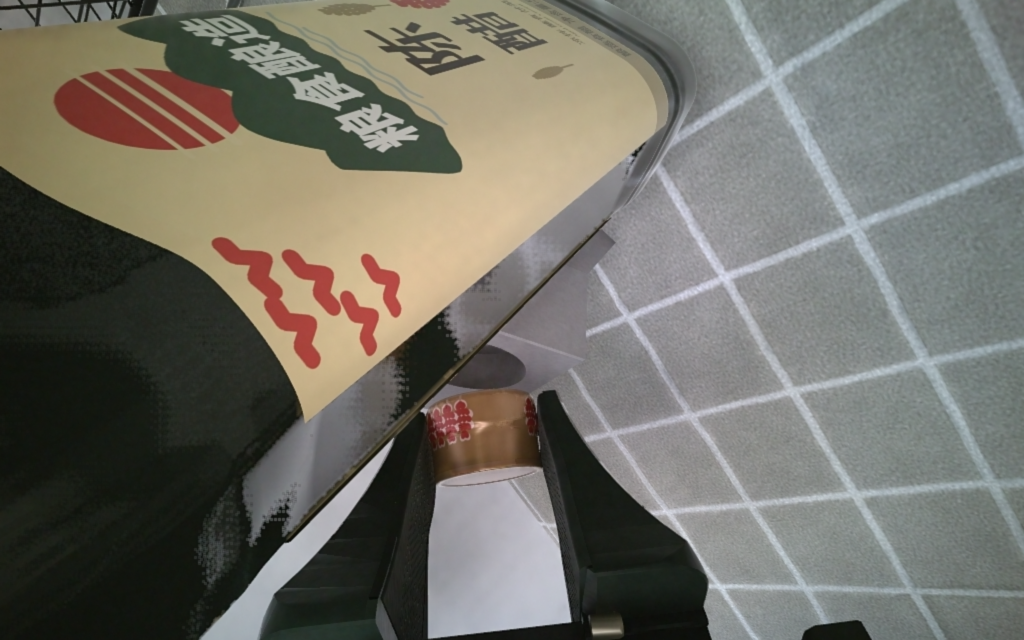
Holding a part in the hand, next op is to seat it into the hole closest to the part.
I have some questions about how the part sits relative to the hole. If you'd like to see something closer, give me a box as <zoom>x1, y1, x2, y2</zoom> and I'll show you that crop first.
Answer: <zoom>360, 300, 630, 570</zoom>
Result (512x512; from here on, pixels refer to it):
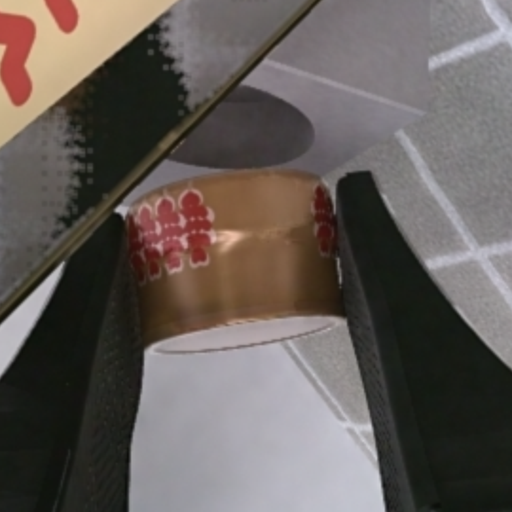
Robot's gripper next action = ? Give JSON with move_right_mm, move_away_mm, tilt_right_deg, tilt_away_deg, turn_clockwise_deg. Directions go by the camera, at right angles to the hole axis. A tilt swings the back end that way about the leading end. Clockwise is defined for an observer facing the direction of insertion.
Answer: {"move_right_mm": -4.7, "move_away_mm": -4.4, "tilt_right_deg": -15, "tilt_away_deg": -5, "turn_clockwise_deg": 0}
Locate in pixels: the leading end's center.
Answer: (227, 197)
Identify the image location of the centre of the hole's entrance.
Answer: (208, 127)
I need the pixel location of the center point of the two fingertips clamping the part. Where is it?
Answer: (236, 238)
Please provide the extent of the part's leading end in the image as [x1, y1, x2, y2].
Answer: [124, 166, 328, 225]
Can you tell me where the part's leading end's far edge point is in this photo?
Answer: (220, 222)
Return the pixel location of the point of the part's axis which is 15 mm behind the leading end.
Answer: (239, 289)
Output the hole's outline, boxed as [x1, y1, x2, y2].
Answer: [102, 76, 315, 169]
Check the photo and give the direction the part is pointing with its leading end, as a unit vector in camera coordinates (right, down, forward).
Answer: [-0.15, -0.91, 0.39]
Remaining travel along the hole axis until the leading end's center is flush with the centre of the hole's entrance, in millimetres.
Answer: 10.1 mm
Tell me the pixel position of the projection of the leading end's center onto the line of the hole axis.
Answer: (200, 184)
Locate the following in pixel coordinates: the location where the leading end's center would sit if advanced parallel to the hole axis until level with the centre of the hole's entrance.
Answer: (235, 141)
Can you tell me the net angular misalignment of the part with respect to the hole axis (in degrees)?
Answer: 15.6 degrees
